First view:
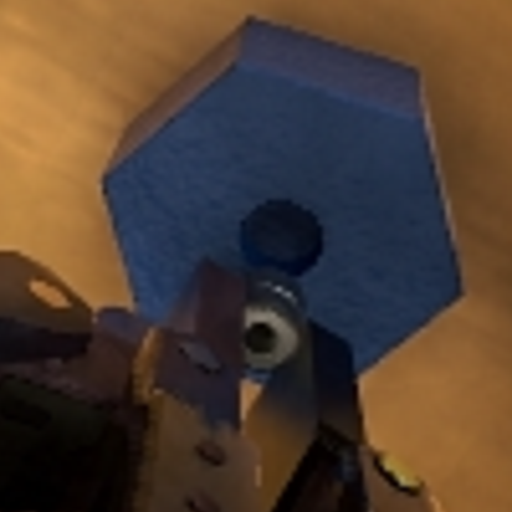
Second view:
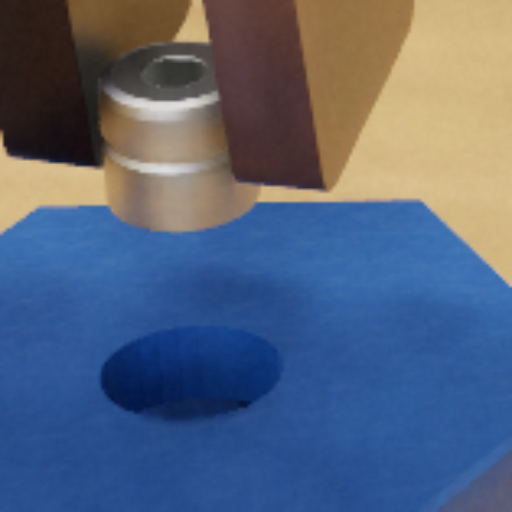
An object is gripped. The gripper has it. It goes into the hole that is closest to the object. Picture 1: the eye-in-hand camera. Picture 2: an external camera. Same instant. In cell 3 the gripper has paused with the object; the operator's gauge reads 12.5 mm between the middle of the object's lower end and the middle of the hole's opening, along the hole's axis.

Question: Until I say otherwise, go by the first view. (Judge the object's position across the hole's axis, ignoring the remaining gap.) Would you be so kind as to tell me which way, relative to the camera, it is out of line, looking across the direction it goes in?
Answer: Away from the camera
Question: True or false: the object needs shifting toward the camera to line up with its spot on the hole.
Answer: True
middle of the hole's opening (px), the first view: (281, 239)
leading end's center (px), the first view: (267, 300)
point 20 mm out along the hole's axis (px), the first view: (271, 308)
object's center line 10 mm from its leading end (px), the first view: (260, 339)
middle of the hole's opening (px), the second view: (191, 372)
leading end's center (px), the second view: (184, 197)
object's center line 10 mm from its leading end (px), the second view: (174, 73)
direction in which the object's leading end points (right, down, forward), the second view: [0.10, 0.86, 0.50]
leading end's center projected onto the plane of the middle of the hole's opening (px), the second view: (197, 348)
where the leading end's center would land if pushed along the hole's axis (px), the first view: (274, 258)
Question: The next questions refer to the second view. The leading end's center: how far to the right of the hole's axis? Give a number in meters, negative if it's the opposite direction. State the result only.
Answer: +0.0006
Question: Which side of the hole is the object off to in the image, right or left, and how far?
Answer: Right, 0.6 mm
